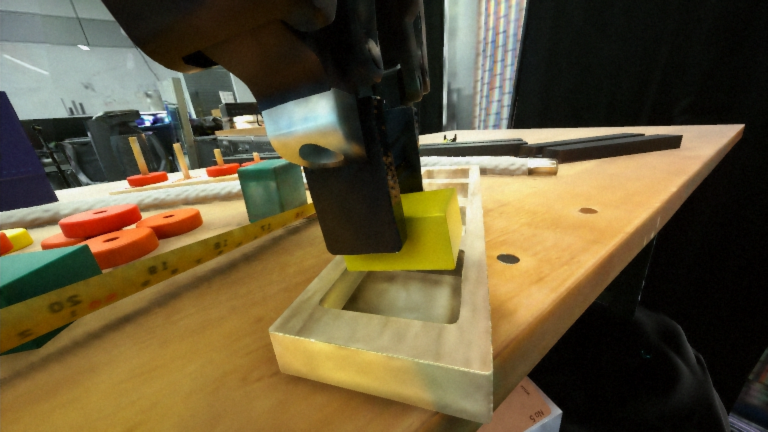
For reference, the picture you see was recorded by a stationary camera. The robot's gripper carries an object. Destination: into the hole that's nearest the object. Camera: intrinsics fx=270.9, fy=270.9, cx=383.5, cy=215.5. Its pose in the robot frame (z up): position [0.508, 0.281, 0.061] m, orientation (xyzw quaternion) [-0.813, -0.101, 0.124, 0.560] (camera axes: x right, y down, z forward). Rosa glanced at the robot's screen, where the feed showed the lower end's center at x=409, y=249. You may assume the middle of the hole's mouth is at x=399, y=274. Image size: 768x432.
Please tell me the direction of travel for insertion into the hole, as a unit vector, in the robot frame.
[0.00, 0.00, -1.00]

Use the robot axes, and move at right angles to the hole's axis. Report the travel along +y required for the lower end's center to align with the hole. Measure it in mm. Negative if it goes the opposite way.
-5.5

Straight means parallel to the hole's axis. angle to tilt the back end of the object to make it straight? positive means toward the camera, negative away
+4°

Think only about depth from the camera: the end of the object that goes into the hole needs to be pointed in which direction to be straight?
Away from the camera

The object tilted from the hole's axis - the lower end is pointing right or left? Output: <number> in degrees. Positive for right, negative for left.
+7

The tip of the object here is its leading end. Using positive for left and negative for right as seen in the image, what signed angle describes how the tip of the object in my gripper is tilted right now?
-7°

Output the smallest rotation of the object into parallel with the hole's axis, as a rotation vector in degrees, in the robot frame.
[2, 8, 0]

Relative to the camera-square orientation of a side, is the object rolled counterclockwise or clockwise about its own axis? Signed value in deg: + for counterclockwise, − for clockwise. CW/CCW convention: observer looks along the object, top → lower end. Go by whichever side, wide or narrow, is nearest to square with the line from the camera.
-19

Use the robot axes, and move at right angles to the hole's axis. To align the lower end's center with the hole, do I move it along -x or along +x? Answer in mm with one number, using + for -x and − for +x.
+2.2

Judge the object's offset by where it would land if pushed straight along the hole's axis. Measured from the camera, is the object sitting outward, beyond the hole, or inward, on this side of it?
Outward

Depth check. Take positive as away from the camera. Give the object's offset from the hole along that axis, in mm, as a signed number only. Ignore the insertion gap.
+4.7
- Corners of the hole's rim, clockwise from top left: x=366, y=243, x=465, y=249, x=458, y=327, x=315, y=306
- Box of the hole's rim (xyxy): [315, 243, 465, 327]
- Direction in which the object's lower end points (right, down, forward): [0.20, 0.94, 0.27]
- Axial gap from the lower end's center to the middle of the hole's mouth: 6.1 mm
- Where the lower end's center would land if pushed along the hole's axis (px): x=410, y=266
